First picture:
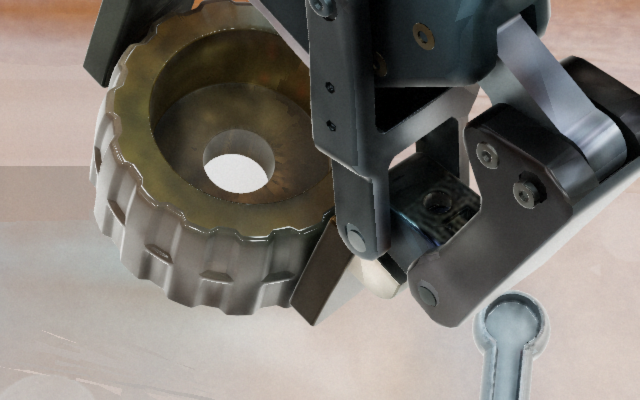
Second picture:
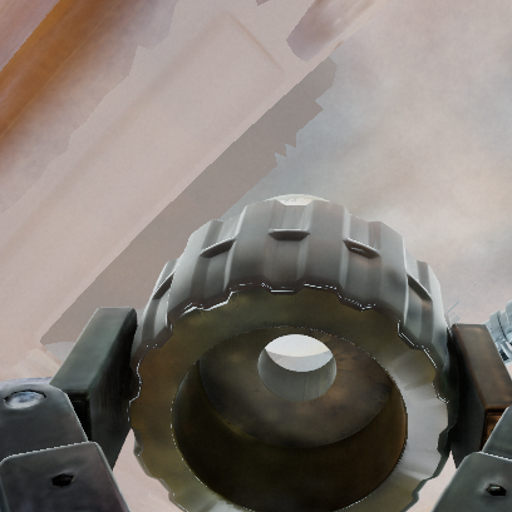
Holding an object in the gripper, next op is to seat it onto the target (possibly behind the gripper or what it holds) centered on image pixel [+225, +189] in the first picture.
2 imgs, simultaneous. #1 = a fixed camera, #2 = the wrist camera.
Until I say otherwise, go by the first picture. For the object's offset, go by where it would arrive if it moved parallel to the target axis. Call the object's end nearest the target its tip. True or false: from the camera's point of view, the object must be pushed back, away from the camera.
True
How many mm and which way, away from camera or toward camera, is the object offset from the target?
2.0 mm toward the camera.
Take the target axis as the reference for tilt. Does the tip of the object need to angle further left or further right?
Further right
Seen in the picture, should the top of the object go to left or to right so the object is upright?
left
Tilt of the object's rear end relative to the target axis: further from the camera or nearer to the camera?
Further
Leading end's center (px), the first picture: x=233, y=187
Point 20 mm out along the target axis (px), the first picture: x=226, y=149
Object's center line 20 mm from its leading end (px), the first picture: x=243, y=142
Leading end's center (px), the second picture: x=300, y=337
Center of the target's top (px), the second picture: x=290, y=321
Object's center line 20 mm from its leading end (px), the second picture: x=294, y=391
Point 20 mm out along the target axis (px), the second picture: x=281, y=380
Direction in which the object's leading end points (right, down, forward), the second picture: [0.00, -0.52, 0.85]
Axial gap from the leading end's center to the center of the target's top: 5.6 mm
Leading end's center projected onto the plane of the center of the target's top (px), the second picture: x=303, y=322
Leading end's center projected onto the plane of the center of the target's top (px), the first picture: x=232, y=198
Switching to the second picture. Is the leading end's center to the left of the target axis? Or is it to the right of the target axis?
Right
